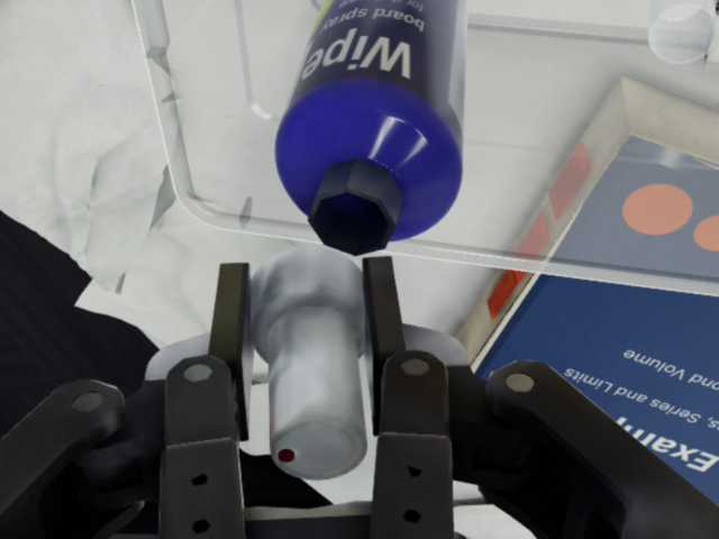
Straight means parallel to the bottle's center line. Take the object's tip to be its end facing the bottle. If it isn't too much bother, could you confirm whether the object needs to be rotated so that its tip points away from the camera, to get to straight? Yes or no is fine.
No

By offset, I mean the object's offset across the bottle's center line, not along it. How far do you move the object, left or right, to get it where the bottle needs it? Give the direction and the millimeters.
4.5 mm right

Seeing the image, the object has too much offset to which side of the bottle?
The left

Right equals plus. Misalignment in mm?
-4.5 mm

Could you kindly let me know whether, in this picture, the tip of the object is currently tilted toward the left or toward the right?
The tip is tilted toward the left.

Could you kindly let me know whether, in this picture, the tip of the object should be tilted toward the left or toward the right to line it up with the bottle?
The tip should be tilted toward the right.

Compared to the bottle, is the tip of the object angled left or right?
Left.

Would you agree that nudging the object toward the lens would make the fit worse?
No

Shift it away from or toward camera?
Toward

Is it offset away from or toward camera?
Away
